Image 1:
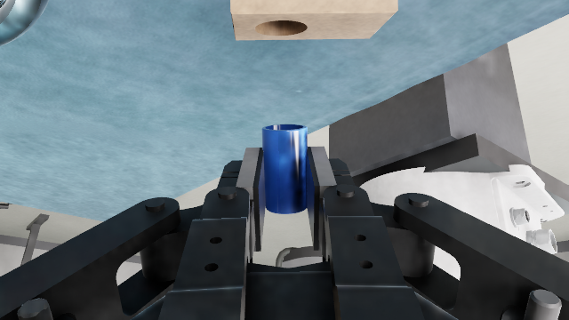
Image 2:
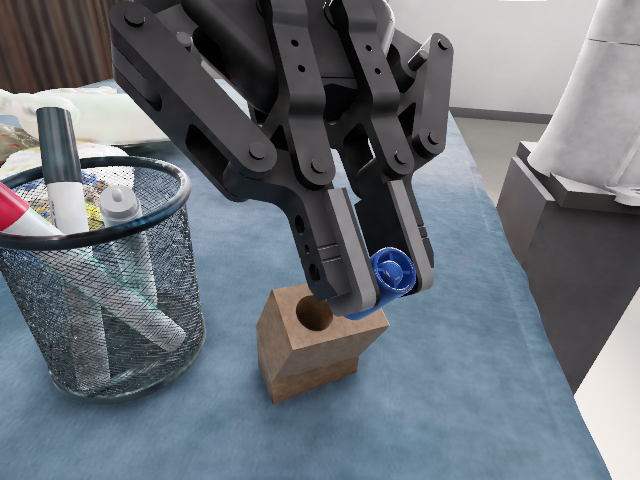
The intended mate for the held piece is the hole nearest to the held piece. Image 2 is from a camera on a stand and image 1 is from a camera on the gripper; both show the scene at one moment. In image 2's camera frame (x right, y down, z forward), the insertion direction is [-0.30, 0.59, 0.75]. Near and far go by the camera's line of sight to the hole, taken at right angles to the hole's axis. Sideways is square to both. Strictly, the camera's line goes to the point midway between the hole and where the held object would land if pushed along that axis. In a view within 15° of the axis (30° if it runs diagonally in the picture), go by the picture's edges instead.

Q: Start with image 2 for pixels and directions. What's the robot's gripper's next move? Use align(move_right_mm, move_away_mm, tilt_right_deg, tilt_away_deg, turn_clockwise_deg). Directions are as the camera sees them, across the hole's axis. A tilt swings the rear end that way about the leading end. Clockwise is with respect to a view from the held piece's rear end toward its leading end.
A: align(-9.1, 5.7, -9, 7, 0)
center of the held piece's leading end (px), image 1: [284, 127]
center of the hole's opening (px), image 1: [280, 28]
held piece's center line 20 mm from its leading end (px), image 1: [285, 181]
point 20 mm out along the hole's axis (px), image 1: [282, 89]
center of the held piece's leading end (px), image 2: [352, 299]
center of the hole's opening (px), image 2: [314, 312]
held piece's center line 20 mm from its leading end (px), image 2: [379, 280]
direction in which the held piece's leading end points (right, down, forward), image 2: [-0.37, 0.42, 0.83]
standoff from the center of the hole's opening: 31.8 mm
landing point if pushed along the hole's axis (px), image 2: [325, 334]
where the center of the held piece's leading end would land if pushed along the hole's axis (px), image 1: [281, 37]
